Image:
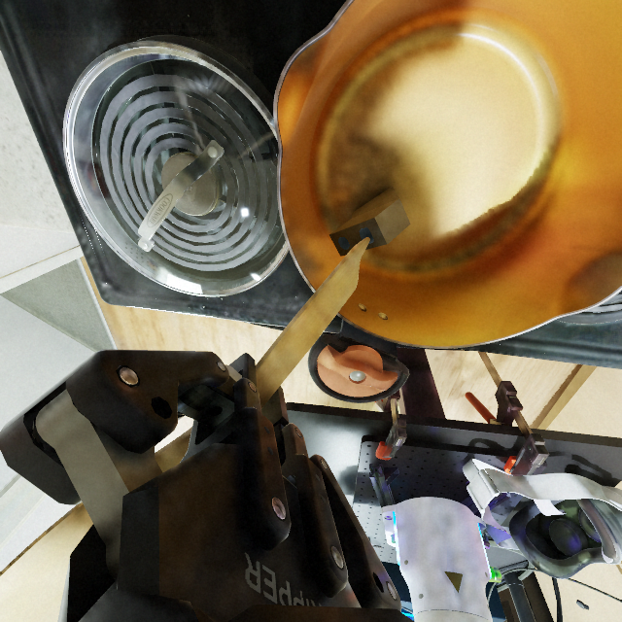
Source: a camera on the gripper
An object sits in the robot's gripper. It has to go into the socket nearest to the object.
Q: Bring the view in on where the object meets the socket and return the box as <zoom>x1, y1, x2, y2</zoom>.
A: <zoom>310, 190, 410, 290</zoom>
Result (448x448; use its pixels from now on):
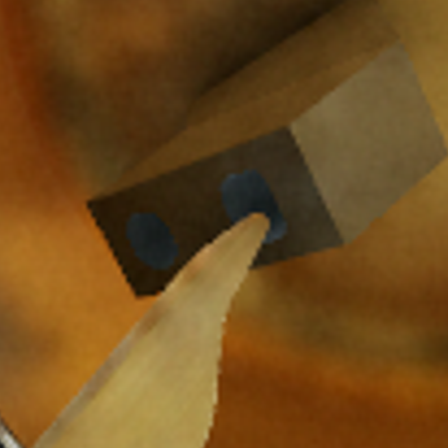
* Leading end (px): (258, 221)
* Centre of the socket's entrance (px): (252, 208)
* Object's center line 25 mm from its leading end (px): (191, 301)
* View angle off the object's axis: 42°
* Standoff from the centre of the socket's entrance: 5.1 mm
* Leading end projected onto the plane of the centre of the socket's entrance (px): (274, 208)
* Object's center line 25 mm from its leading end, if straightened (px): (172, 291)

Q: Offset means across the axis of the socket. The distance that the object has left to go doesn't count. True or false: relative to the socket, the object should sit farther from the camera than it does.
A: True

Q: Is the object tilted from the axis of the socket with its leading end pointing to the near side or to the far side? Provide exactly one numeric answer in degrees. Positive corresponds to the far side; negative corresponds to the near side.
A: +5

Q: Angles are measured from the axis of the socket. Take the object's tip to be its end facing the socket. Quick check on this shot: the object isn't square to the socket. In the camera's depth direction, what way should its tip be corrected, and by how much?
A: Toward the camera, 5°

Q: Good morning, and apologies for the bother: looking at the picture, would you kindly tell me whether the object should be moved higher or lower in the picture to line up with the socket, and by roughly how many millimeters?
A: Higher, by 2.5 mm

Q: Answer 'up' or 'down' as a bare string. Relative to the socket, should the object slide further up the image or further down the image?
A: up
